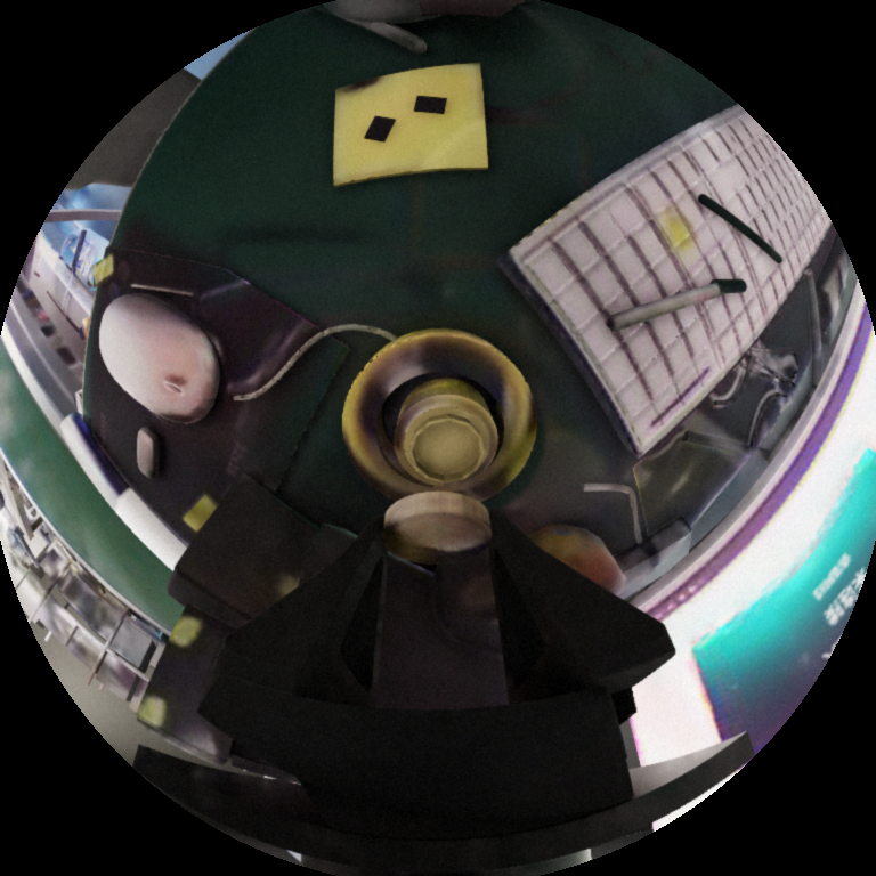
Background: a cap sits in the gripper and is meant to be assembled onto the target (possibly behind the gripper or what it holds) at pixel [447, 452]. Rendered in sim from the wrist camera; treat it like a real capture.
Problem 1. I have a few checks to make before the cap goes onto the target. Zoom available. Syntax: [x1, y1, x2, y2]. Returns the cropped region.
[330, 410, 540, 620]
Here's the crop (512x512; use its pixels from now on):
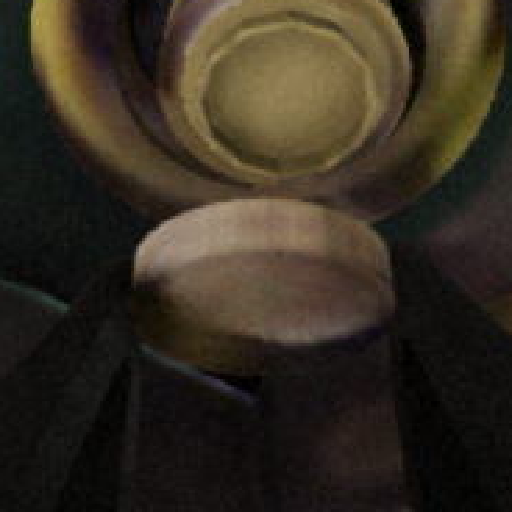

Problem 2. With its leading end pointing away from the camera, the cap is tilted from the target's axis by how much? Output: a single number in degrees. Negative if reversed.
-15

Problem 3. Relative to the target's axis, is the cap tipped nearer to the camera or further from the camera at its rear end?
Further

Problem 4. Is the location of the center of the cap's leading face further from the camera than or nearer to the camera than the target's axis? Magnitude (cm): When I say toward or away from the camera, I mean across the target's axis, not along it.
Further, 1.06 cm
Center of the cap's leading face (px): (261, 275)
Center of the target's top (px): (286, 104)
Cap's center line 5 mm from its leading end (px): (262, 303)
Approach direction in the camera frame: [-0.02, -0.46, 0.89]
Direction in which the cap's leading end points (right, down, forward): [-0.02, -0.68, 0.74]
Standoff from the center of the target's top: 3.48 cm
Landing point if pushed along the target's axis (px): (259, 152)
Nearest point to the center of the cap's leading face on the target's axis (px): (296, 222)
